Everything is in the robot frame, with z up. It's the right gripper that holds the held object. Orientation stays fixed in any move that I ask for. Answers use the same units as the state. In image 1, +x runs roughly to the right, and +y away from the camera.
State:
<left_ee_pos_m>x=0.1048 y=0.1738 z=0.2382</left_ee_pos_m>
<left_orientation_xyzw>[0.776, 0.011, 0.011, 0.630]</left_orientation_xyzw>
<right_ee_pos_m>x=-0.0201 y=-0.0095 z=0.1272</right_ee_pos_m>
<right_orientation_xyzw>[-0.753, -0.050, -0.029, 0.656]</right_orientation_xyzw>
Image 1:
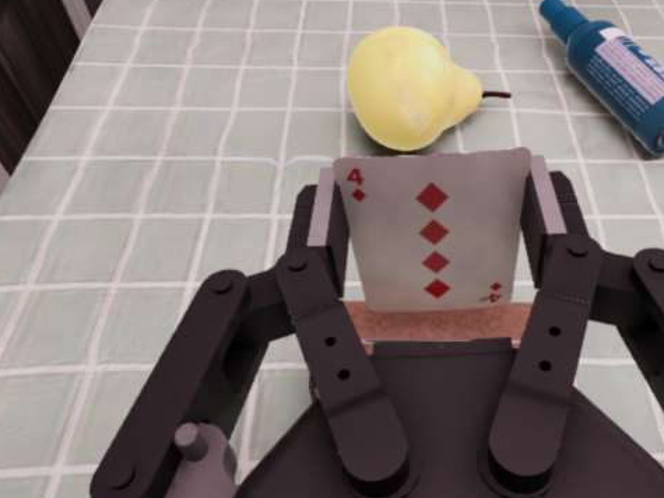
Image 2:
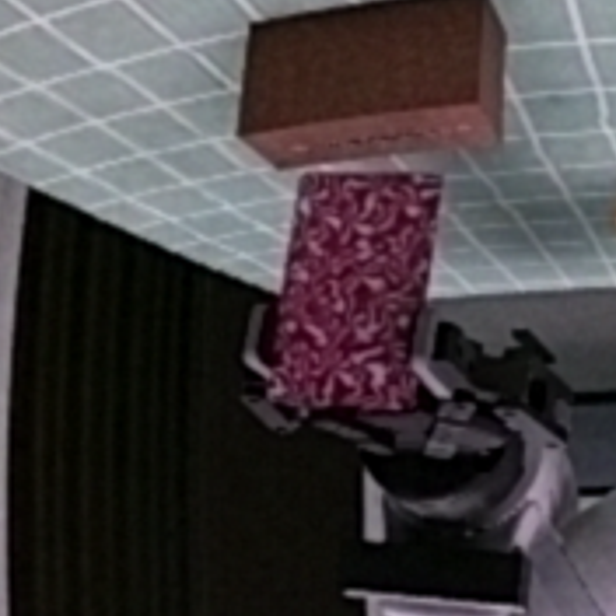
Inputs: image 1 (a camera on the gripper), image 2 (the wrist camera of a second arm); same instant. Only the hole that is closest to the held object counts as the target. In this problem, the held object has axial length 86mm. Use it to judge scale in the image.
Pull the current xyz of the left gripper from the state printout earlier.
x=0.1048 y=0.1738 z=0.2382

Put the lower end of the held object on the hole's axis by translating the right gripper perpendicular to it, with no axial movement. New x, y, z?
x=-0.0201 y=-0.0168 z=0.1272
